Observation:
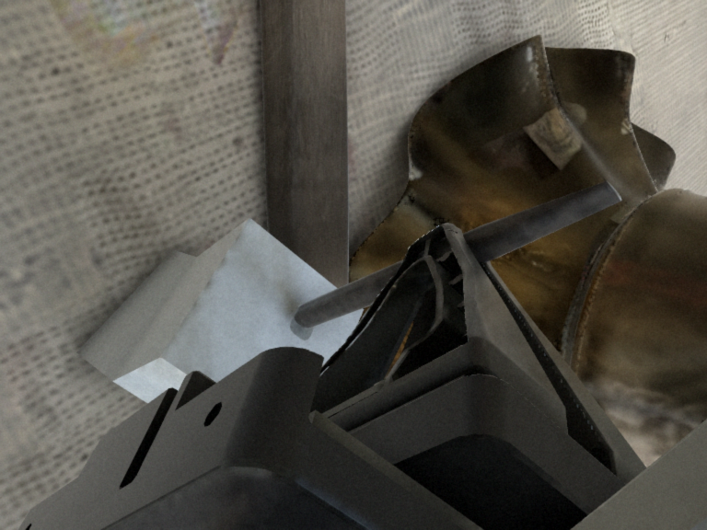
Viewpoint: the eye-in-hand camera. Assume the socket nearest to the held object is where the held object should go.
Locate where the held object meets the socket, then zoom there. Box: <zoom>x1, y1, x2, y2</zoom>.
<zoom>280, 260, 380, 360</zoom>
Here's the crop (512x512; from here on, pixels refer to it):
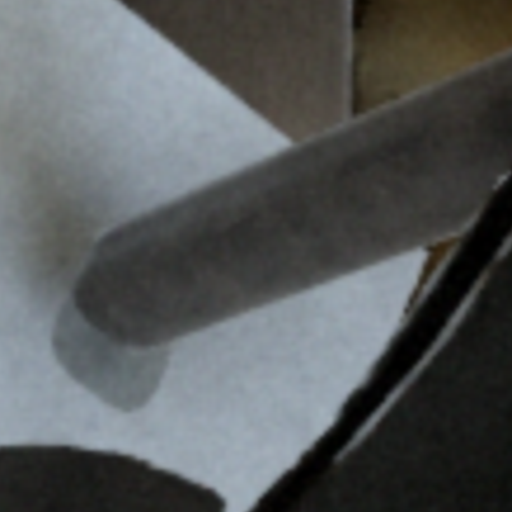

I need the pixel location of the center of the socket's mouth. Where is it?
[114, 337]

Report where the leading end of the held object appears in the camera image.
[118, 293]

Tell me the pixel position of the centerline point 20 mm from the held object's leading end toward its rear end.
[299, 218]

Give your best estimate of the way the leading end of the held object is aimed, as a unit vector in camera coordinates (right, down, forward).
[-0.60, 0.28, 0.75]

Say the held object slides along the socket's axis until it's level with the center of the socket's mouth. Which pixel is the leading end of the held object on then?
[96, 302]

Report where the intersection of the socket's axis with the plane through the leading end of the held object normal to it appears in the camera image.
[137, 328]

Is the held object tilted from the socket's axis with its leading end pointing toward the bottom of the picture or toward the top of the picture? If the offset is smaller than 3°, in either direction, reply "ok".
ok

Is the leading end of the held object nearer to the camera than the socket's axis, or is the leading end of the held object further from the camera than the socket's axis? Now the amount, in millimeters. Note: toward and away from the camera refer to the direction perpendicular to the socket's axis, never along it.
0.3 mm nearer
